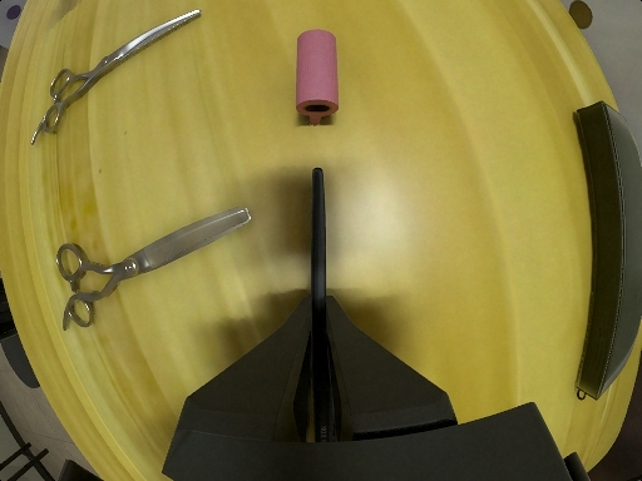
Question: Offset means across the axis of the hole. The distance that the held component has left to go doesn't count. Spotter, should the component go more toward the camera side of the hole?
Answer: Yes
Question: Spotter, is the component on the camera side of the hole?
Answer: No
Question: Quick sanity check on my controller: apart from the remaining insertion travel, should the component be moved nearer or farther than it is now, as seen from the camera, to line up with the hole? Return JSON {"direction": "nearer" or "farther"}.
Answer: {"direction": "nearer"}
